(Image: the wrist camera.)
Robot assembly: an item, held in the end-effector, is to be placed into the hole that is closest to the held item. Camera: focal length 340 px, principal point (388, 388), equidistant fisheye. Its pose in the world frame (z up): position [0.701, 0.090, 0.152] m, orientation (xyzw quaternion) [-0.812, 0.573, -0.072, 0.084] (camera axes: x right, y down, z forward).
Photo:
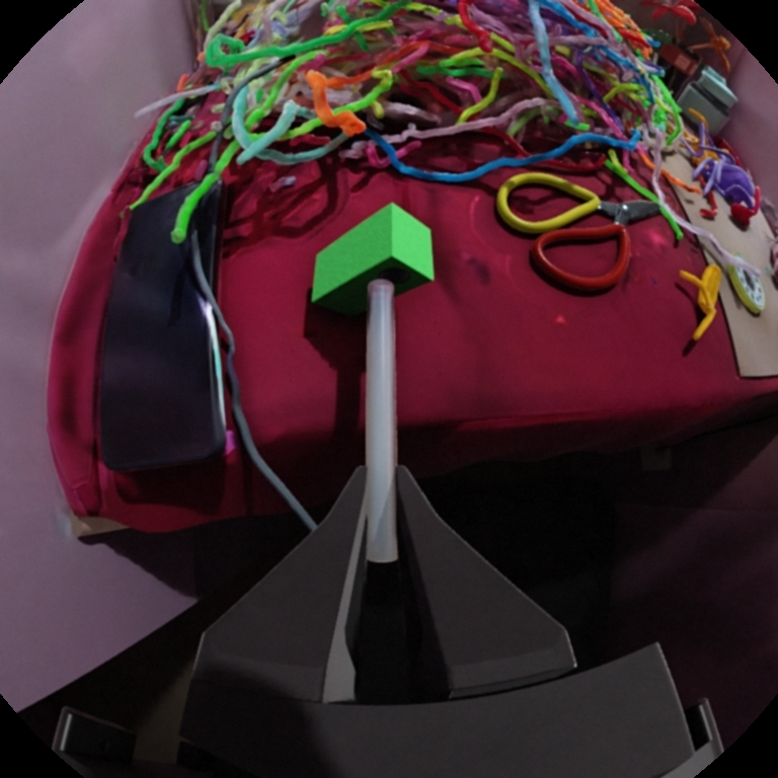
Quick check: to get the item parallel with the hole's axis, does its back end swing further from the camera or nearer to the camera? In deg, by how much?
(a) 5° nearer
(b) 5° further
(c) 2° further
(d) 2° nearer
b

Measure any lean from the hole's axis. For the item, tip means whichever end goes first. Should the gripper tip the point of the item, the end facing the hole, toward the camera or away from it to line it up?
Toward the camera

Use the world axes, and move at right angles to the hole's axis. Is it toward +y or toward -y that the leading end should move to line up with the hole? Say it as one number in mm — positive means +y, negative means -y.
-5

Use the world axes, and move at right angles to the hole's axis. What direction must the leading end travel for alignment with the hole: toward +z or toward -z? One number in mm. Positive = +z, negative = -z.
2

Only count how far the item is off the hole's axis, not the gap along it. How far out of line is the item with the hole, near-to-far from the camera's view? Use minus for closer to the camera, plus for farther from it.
+2 mm

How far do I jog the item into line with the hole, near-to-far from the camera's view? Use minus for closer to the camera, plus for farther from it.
-2 mm

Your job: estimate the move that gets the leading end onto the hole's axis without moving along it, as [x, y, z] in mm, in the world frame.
[1.7, -4.9, 1.8]

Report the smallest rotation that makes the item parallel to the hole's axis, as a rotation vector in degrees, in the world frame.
[2, -4, -1]

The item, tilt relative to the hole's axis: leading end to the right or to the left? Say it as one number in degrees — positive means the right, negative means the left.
-1

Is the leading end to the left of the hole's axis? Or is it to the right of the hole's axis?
Left

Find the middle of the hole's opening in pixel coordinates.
(394, 276)

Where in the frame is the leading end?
(380, 286)

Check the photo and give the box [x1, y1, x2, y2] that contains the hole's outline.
[380, 268, 408, 283]

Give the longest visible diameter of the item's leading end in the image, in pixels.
26

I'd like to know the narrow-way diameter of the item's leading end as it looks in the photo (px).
14

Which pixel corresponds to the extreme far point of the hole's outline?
(394, 283)

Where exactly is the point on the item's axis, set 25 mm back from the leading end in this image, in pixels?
(380, 345)

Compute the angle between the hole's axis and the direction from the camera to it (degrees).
58

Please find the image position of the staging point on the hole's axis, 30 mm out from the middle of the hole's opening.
(394, 348)

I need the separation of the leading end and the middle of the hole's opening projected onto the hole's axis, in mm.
4

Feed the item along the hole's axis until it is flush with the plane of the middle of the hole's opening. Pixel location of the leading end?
(380, 278)

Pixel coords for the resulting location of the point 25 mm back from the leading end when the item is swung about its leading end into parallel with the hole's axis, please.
(380, 347)

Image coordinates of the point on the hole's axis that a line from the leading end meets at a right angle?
(394, 284)
